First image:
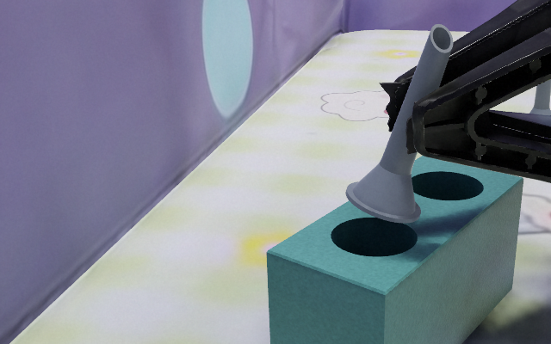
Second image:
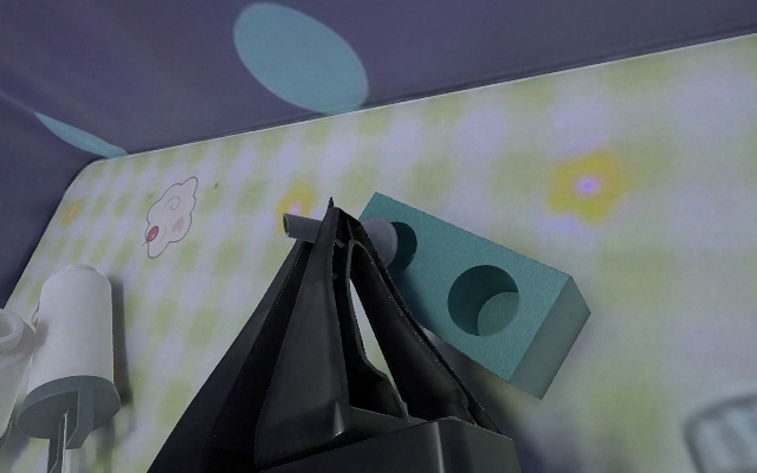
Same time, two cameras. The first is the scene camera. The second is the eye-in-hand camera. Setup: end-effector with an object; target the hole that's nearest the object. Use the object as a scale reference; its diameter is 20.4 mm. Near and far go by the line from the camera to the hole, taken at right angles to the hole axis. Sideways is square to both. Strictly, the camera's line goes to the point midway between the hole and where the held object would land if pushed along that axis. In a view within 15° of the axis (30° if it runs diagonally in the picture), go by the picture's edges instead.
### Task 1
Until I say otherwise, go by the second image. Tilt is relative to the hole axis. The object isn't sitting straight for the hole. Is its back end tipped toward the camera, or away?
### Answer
Toward

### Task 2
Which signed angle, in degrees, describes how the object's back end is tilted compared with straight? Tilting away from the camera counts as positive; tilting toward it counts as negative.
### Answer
-11°

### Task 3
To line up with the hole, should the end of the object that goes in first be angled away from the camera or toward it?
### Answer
toward

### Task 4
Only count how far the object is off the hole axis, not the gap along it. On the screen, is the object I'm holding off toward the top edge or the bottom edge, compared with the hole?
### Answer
bottom

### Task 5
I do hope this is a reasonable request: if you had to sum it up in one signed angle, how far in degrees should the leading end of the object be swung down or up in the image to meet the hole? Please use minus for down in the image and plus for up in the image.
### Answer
-13°

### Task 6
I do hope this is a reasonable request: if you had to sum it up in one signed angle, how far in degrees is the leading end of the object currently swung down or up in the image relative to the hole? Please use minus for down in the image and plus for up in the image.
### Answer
+13°

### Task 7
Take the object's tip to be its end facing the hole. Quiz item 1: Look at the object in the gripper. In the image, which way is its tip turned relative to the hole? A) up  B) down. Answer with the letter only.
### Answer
A
